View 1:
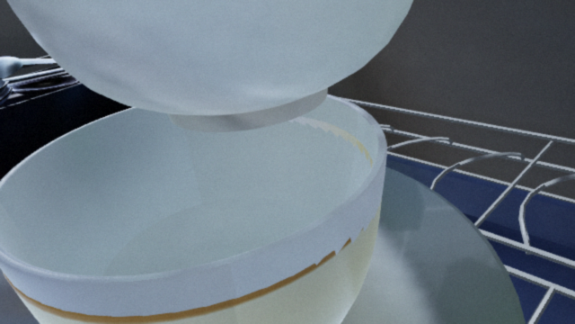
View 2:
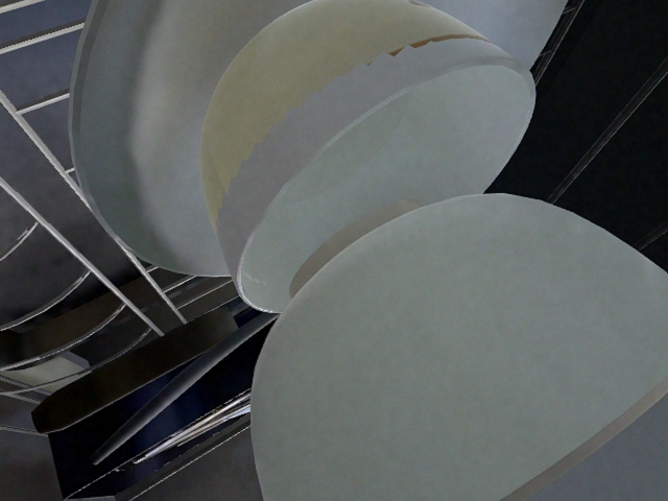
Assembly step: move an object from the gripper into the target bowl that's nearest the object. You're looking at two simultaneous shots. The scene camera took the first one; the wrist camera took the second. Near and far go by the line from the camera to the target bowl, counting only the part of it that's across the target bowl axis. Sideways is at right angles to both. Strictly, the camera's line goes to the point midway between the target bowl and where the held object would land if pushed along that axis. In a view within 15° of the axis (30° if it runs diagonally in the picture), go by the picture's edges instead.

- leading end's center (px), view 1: [248, 100]
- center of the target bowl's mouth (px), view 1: [194, 152]
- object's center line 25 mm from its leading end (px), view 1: [234, 17]
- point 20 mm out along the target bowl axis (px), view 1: [178, 88]
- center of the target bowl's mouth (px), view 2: [391, 210]
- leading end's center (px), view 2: [359, 255]
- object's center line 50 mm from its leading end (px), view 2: [462, 401]
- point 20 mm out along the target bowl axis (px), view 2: [427, 256]
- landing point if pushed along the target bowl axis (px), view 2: [341, 229]
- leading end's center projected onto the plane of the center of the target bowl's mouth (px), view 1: [253, 131]
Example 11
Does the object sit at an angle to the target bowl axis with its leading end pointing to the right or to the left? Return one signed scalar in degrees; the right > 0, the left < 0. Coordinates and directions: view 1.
-0.3
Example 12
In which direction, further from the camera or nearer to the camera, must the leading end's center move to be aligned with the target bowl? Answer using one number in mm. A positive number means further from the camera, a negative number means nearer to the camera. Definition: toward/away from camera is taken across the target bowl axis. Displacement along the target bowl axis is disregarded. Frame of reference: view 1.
-7
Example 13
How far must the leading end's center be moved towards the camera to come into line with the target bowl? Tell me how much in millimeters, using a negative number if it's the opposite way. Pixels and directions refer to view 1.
7
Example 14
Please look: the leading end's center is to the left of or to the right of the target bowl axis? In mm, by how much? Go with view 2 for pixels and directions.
left, 17 mm
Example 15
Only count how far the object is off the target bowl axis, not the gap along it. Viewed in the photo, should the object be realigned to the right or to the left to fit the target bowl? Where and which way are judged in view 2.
Right
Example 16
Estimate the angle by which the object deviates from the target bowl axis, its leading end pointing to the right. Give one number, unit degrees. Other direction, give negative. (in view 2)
0.4
